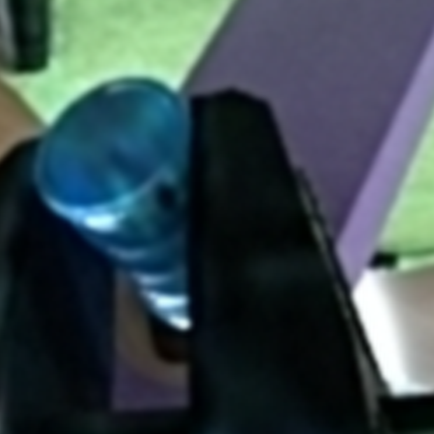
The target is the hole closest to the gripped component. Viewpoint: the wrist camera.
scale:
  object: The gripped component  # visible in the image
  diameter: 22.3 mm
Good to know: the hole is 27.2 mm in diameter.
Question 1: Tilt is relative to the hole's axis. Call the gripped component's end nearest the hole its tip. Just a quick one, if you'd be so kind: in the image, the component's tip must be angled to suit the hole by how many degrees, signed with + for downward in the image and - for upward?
-4°
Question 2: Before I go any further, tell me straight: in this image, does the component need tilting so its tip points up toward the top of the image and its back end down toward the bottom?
Yes
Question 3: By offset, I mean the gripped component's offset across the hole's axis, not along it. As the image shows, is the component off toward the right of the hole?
Yes
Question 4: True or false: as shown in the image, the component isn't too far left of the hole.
True
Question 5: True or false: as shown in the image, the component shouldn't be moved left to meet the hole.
False
